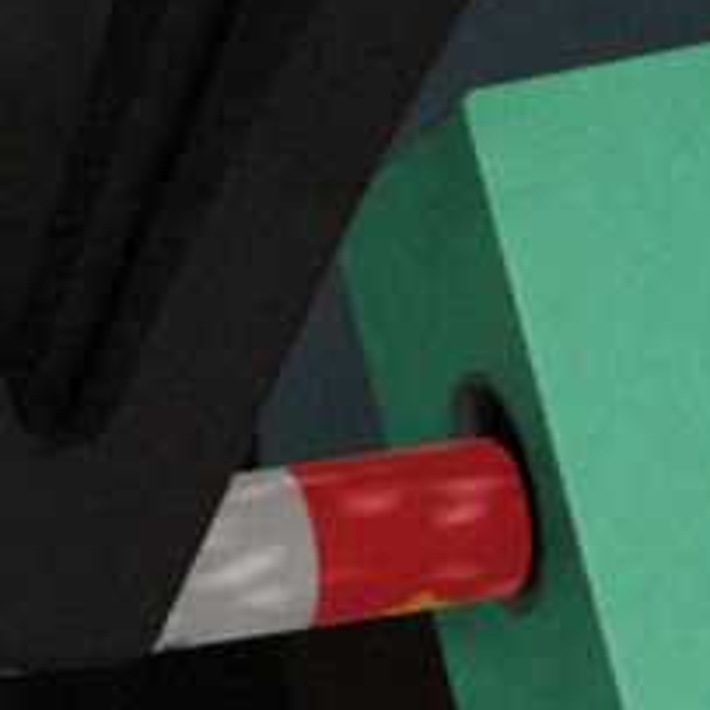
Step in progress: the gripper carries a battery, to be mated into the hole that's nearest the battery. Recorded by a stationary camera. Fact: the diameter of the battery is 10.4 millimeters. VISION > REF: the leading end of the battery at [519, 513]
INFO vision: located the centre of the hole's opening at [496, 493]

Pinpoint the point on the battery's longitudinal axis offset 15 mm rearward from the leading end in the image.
[299, 546]

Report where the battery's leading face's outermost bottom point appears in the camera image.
[532, 591]

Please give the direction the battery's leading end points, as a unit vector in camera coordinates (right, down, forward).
[0.96, -0.14, 0.26]

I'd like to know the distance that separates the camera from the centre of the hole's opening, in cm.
44.3 cm

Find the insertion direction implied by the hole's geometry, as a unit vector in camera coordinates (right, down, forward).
[0.94, -0.20, 0.26]

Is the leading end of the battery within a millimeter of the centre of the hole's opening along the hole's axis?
yes

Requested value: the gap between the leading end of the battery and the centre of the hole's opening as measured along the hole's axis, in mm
0.5

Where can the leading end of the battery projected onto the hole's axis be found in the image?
[488, 495]

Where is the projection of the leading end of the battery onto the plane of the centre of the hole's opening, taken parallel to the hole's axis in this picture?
[527, 511]

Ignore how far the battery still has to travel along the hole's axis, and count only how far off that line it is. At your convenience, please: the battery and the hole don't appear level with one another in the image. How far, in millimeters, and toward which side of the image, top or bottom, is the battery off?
Toward the bottom, 1.5 mm

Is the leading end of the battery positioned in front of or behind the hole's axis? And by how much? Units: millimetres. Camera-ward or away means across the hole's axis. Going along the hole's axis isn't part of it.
5.2 mm in front

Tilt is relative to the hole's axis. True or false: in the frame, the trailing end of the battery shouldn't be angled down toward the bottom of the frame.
False

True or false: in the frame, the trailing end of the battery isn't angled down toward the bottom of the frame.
True
